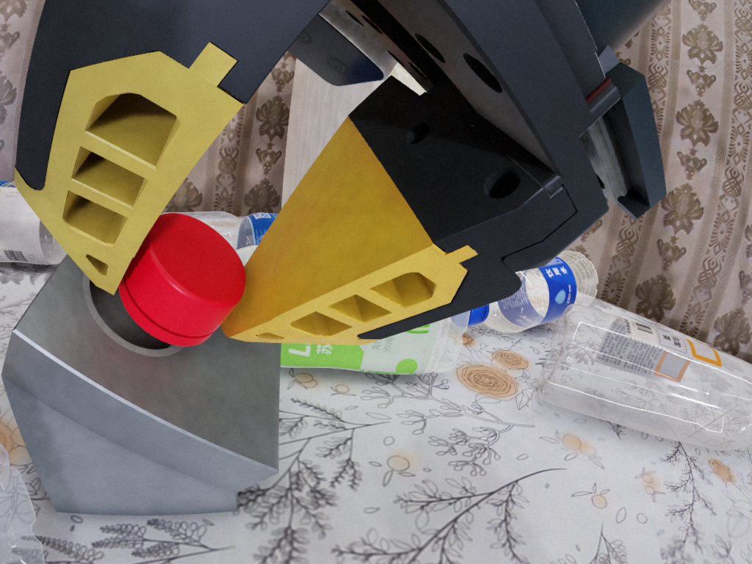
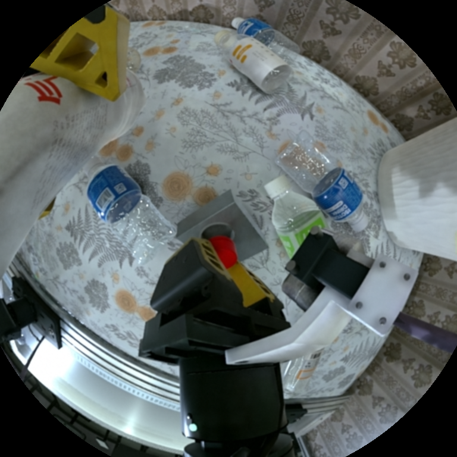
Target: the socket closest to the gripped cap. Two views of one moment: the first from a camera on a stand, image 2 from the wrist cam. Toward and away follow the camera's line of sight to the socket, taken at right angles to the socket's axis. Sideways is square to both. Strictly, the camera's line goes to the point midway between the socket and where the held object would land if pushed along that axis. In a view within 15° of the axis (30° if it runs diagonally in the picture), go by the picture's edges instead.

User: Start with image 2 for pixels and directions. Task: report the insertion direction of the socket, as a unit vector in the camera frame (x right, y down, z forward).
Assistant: [-0.14, -0.67, 0.73]
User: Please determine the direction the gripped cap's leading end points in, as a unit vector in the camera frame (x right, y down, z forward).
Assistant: [-0.14, -0.62, 0.77]
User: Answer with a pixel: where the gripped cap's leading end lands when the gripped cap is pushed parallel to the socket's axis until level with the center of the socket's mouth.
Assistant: (218, 241)
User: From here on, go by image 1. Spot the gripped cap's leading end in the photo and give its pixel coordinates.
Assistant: (168, 297)
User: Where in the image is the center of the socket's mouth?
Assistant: (141, 297)
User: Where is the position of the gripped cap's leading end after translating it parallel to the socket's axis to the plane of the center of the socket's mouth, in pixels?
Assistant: (154, 315)
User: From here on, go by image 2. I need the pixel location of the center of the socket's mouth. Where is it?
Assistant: (217, 236)
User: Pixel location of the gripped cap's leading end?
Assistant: (219, 247)
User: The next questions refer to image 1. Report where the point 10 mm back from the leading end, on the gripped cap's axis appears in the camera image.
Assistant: (186, 273)
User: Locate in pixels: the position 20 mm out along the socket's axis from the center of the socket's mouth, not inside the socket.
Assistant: (177, 251)
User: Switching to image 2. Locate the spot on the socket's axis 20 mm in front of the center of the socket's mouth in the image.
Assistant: (220, 252)
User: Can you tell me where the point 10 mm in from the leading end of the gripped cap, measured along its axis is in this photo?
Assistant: (220, 255)
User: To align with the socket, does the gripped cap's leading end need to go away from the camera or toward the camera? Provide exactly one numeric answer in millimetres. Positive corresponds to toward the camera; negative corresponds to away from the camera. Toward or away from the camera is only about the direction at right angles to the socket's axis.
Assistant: 6
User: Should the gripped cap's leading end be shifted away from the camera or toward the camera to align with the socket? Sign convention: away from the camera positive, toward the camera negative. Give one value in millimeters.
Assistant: -6
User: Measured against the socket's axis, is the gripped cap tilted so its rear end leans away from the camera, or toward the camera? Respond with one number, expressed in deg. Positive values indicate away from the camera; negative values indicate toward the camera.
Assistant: -4
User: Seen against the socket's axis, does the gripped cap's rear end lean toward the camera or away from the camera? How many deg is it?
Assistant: 4 degrees toward
